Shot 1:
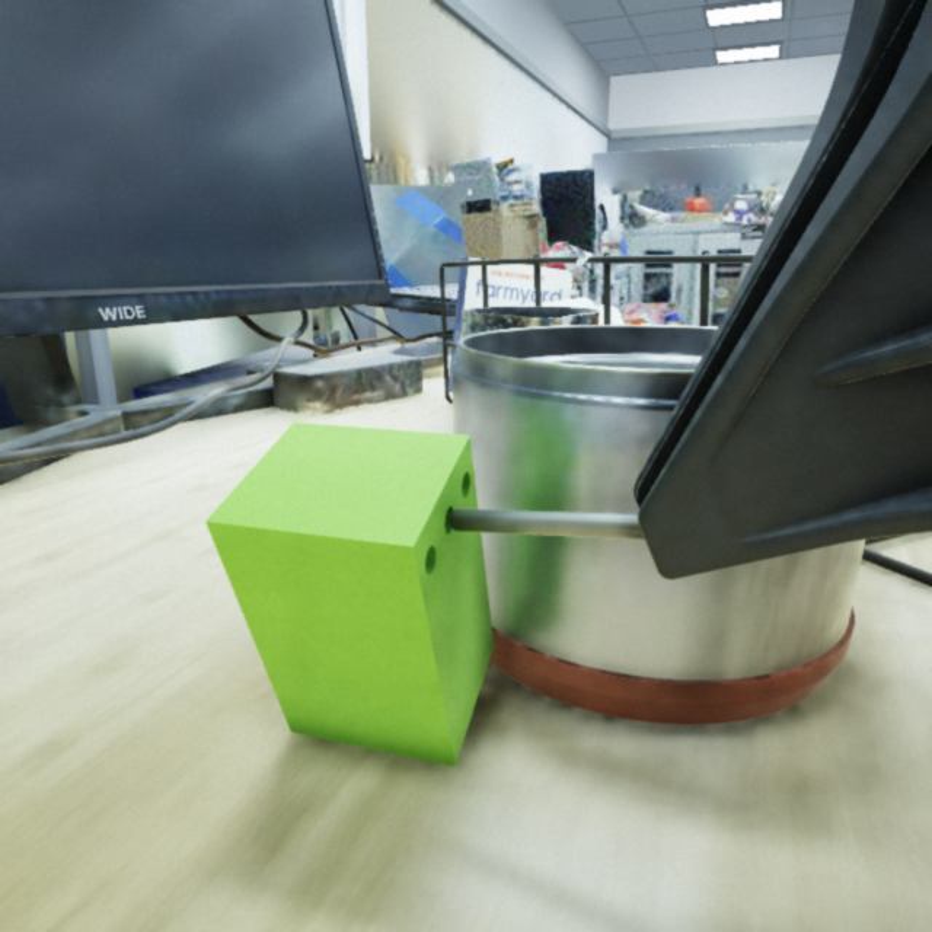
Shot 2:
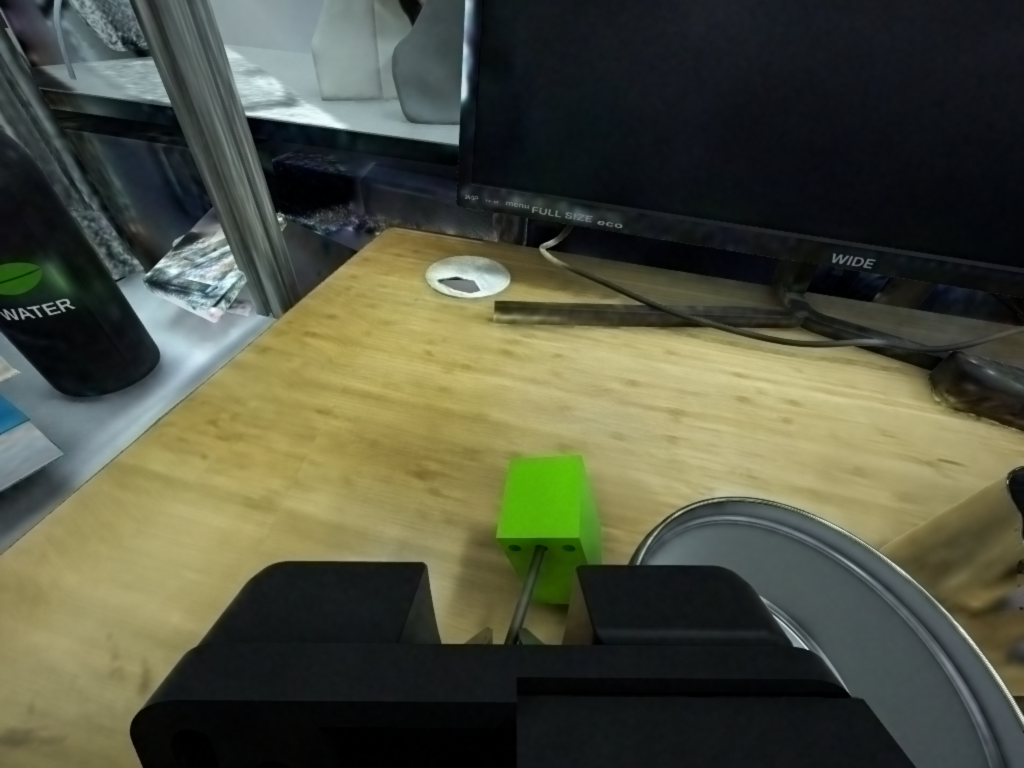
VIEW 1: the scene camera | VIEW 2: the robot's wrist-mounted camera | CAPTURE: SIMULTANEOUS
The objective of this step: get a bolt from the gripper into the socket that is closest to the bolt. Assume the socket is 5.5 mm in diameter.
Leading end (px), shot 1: [452, 519]
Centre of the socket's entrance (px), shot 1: [449, 520]
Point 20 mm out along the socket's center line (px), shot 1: [551, 531]
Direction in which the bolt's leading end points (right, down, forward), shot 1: [-0.87, 0.01, 0.49]
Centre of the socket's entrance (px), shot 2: [541, 548]
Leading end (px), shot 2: [540, 549]
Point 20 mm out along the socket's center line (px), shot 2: [536, 597]
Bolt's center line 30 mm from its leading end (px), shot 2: [518, 618]
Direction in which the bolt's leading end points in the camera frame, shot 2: [0.32, -0.51, 0.80]
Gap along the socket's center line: 0.07 cm
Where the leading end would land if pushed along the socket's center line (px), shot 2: [540, 547]
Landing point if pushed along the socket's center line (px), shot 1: [448, 519]

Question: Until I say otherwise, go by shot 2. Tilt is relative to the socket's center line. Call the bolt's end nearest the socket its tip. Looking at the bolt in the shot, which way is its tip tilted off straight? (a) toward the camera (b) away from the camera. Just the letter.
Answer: b

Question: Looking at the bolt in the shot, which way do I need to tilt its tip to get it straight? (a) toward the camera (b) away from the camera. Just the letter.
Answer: a

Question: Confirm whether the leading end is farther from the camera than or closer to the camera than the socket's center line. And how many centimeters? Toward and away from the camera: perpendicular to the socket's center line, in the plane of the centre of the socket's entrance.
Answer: Closer, 0.03 cm

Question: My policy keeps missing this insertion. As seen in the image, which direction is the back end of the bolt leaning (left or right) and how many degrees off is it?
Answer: Left, 10.3 degrees

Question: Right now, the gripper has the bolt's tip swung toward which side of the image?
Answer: Right

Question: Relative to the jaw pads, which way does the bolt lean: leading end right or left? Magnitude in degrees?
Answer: Right, 18.3°
